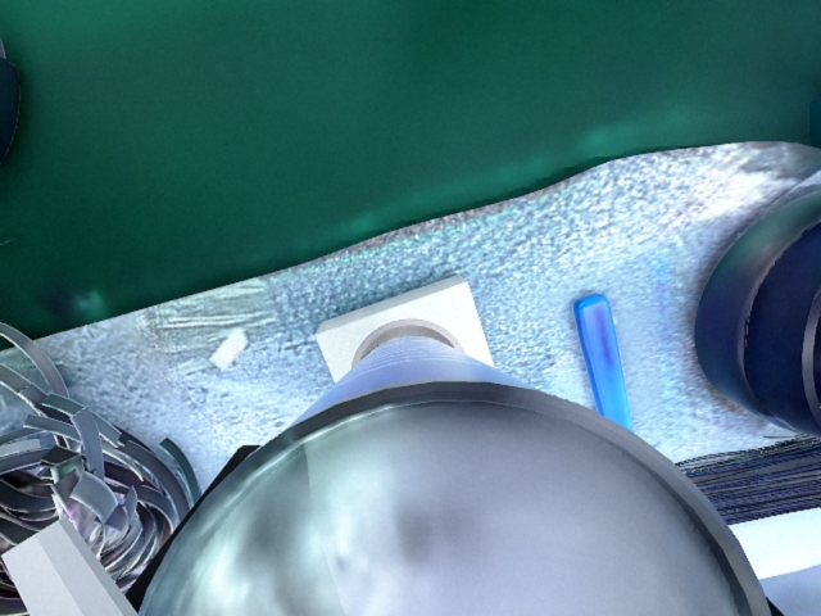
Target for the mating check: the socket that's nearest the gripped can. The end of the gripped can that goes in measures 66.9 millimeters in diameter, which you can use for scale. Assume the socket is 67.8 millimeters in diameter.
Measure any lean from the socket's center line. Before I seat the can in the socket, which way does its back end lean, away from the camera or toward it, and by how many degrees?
Toward the camera, by 15 degrees.
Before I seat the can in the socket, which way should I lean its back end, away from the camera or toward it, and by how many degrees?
Away from the camera, by 15 degrees.
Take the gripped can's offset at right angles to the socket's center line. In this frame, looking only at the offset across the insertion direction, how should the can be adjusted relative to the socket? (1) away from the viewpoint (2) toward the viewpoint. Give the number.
1
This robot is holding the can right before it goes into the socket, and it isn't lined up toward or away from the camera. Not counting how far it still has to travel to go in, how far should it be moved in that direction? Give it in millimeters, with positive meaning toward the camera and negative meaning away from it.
-8.3 mm
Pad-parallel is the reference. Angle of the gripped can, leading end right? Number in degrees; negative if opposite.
1
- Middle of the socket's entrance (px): [410, 376]
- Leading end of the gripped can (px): [412, 401]
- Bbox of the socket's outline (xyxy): [357, 325, 462, 424]
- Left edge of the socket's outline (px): [357, 383]
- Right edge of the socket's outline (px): [462, 369]
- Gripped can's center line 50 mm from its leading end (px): [416, 427]
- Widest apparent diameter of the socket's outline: 106 px
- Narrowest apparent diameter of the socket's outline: 99 px
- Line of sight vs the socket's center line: 23 degrees
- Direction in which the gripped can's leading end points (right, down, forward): [-0.02, 0.04, 1.00]
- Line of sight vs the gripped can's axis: 11 degrees
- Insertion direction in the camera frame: [-0.05, -0.22, 0.97]
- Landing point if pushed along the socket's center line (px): [408, 364]
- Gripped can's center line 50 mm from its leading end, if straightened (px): [420, 459]
